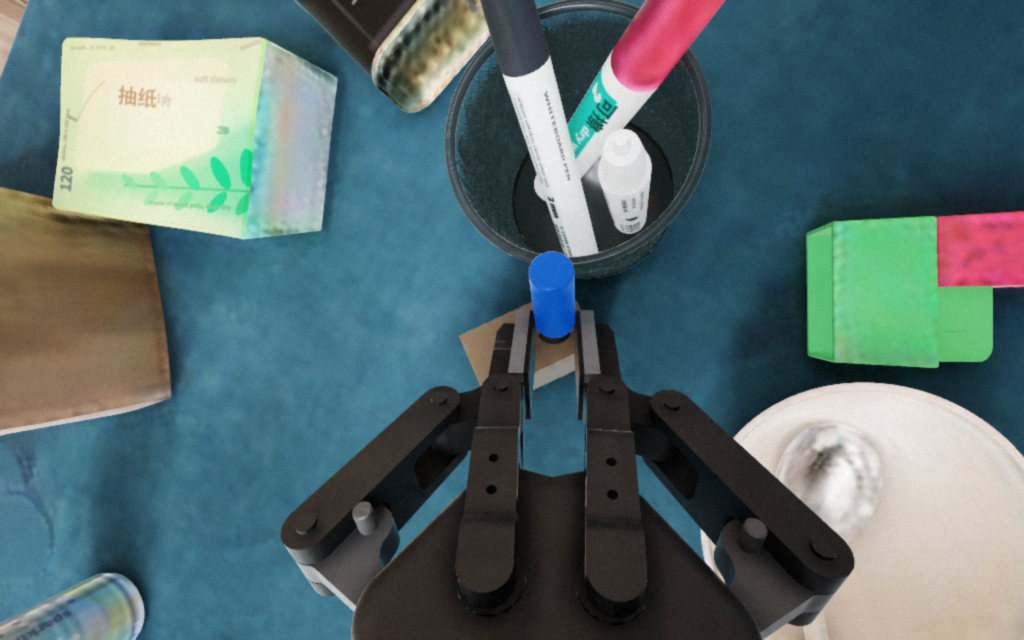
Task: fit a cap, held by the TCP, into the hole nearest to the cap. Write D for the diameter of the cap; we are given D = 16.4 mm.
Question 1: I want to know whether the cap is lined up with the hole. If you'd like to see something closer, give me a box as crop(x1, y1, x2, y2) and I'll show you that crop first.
crop(470, 280, 610, 420)
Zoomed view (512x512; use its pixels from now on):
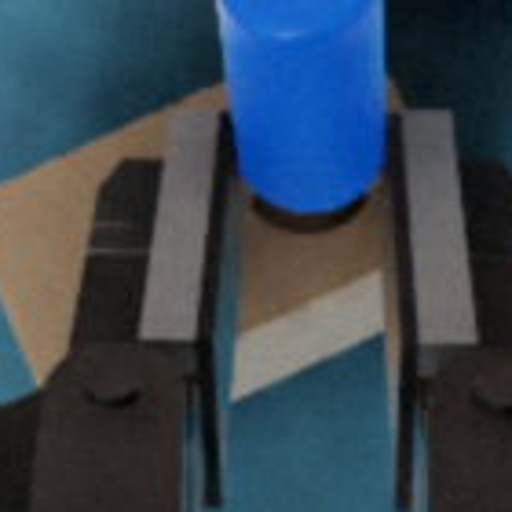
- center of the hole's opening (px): [306, 167]
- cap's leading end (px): [309, 142]
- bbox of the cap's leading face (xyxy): [234, 73, 386, 214]
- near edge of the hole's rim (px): [311, 234]
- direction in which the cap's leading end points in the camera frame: [0.11, 0.37, 0.92]
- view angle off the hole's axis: 17°
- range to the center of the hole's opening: 21.7 cm
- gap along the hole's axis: 26.9 mm
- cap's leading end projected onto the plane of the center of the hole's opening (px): [314, 209]
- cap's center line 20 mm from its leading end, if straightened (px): [305, 79]
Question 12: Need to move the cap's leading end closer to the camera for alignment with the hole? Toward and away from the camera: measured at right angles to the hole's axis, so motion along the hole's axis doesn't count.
no
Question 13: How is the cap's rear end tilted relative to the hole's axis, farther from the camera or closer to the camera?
farther
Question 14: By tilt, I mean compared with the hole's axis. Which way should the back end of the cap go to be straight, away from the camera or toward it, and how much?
Toward the camera, 4 degrees.
